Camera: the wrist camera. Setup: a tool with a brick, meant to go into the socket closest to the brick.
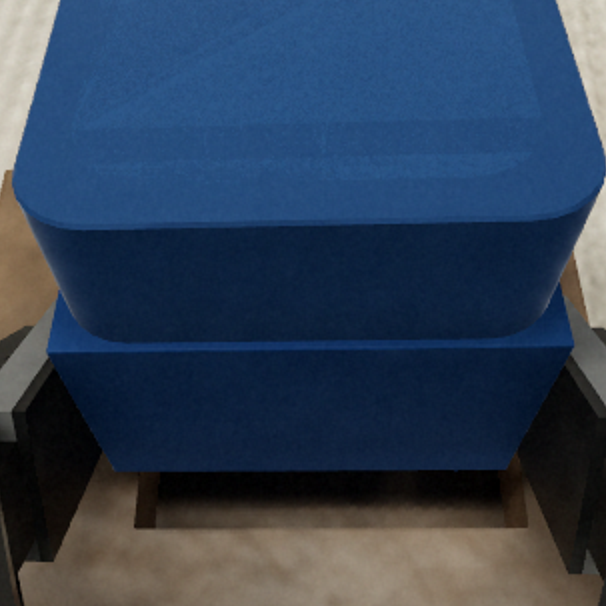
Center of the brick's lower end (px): (306, 308)
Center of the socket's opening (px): (324, 352)
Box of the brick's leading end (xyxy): [113, 178, 508, 471]
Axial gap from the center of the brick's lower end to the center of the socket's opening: 3.7 mm
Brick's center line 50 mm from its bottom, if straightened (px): (295, 106)
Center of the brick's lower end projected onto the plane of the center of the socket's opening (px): (306, 318)
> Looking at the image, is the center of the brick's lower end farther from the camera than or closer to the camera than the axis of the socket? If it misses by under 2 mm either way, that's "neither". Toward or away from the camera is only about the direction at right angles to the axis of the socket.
Farther
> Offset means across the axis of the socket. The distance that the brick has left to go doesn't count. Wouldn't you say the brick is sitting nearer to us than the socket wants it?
No
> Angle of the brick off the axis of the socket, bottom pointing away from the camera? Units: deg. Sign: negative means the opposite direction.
-4
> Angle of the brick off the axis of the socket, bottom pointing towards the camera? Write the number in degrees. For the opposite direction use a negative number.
+4
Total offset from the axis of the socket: 7.8 mm
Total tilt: 4 deg
